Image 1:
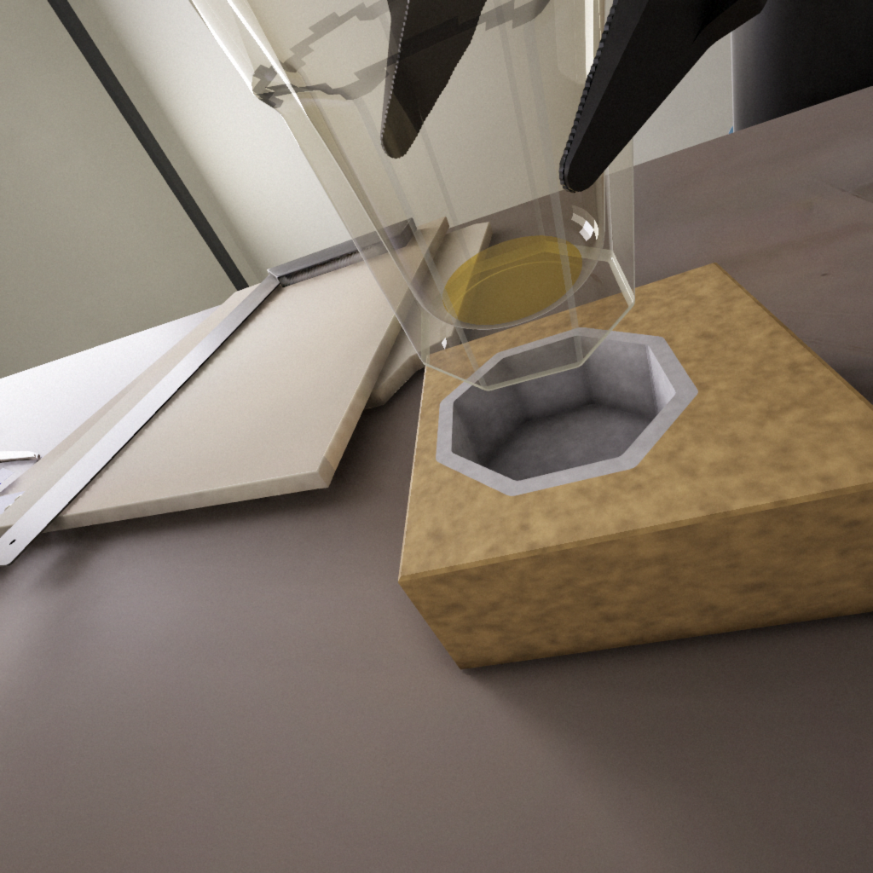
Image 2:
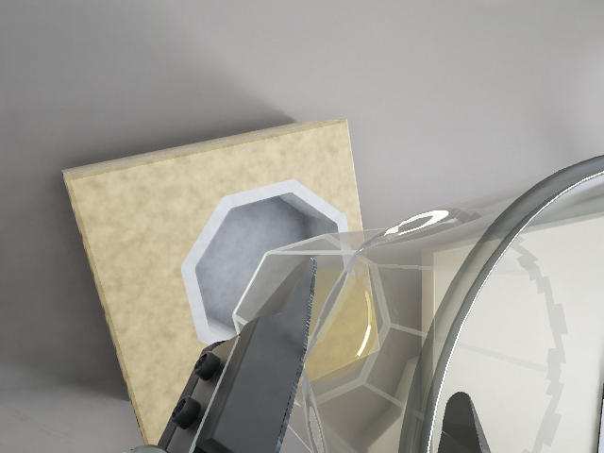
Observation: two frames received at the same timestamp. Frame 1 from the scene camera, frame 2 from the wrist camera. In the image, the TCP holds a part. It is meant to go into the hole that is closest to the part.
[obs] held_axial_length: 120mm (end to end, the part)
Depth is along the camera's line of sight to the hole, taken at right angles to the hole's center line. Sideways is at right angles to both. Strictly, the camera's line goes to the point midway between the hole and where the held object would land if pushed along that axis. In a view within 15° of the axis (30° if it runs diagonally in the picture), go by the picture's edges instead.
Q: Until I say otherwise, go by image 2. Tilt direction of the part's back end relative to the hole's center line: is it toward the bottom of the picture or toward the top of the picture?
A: Up
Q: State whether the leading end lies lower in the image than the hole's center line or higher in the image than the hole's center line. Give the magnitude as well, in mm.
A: Lower, 6.7 mm
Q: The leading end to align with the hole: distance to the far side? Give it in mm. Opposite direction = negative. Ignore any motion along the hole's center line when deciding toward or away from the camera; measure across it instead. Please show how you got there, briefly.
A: Image 2: leading end at (314, 319), hole at (276, 274)
Image 1: leading end at (519, 313), hole at (551, 398)
Let g be the gap along the axis, d the offset away from image 2's camera, and s the offset downward in image 2
s ≈ 6.7 mm
In image 2 it looks 20.5 mm out along the axis: 0.48 g + 0.88 d - 0.03 s = 20.5
In image 1 it looks 26.5 mm out along the axis: 0.81 g + 0.44 d + 0.38 s = 26.5
Solving: g = 23.9 mm, d = 10.5 mm
=> -10.5
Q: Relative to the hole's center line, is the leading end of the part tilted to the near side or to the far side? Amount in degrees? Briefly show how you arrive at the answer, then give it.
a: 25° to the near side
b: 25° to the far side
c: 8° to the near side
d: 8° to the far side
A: If it were straight, the part would be seen about 35° from end-on
It's seen about 27° from end-on
Its back end leans 35 - 27 = 8° to the near side, so its leading end points to the far side
=> d
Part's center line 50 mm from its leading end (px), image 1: (469, 135)
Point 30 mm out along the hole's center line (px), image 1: (524, 309)
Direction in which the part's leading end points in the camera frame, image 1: [0.34, 0.62, 0.71]
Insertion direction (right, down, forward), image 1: [0.36, 0.74, 0.57]
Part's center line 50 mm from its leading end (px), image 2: (389, 348)
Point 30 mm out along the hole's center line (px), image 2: (311, 295)
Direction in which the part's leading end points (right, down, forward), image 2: [-0.40, 0.01, 0.92]
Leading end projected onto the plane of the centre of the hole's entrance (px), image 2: (286, 300)
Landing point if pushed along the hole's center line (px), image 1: (539, 378)
